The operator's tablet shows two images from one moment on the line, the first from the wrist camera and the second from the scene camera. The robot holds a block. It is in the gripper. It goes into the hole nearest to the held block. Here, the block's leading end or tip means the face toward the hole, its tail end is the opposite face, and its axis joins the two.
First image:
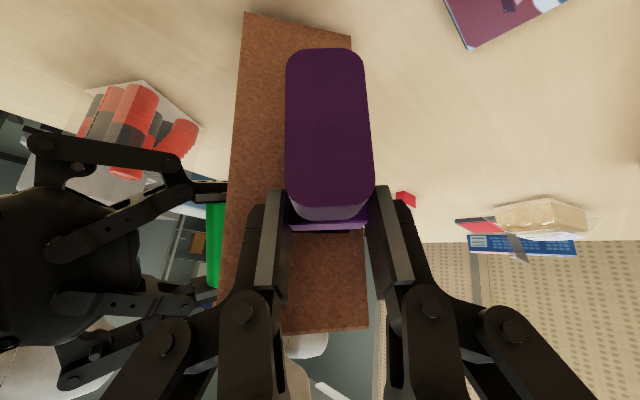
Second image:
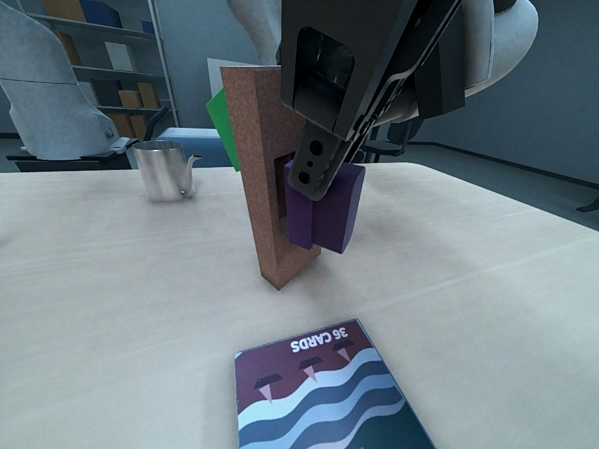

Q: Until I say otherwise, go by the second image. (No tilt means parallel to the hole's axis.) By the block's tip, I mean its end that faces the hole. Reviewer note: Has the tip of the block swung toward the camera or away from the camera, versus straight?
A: The tip has swung 11° toward the camera.
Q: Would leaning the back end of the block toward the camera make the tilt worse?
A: No
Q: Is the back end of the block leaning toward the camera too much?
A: No
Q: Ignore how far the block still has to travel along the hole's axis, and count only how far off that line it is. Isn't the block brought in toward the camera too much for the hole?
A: Yes
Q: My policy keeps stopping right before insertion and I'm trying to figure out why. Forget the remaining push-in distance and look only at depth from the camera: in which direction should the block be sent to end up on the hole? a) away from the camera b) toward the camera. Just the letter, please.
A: a
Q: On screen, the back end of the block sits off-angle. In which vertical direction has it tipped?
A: Up
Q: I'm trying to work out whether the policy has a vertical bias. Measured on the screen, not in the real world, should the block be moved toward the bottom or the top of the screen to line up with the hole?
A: Top
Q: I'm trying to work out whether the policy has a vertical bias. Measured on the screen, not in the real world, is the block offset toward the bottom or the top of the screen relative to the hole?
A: Bottom
